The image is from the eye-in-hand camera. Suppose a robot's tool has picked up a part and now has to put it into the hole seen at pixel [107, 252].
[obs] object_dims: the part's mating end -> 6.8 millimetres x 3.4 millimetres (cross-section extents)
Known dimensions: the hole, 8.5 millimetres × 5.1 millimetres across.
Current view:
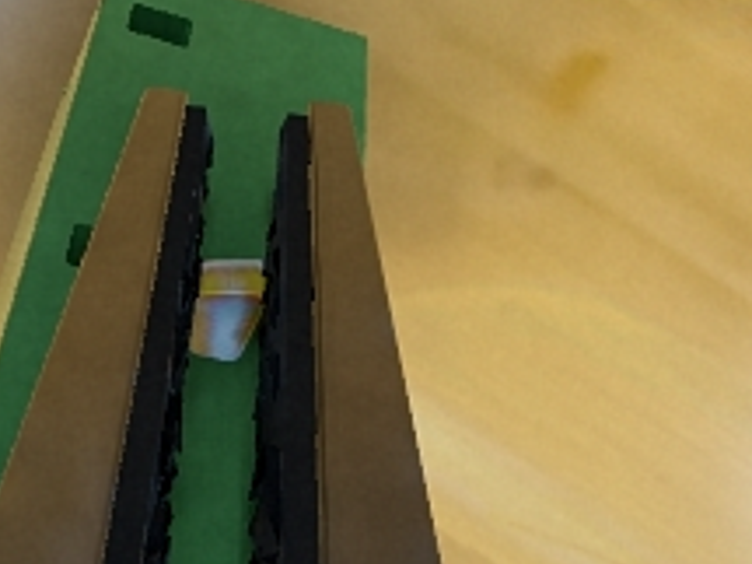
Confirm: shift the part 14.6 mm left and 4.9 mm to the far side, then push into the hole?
No. Swing the part's rear end 7.0° right and 6.7° to the far side, pivoting on its leading end. Roll it 2.9° clockwise, as seen from its rear end. Then make that move, and slide it straight in.
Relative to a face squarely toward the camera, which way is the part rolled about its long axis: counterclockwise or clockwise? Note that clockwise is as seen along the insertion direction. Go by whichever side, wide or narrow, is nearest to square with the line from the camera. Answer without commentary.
Counterclockwise
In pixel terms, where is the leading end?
(214, 348)
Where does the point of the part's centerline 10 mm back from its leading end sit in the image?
(229, 300)
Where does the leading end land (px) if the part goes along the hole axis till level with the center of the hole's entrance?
(207, 359)
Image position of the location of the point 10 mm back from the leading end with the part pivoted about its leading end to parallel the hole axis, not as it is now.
(244, 295)
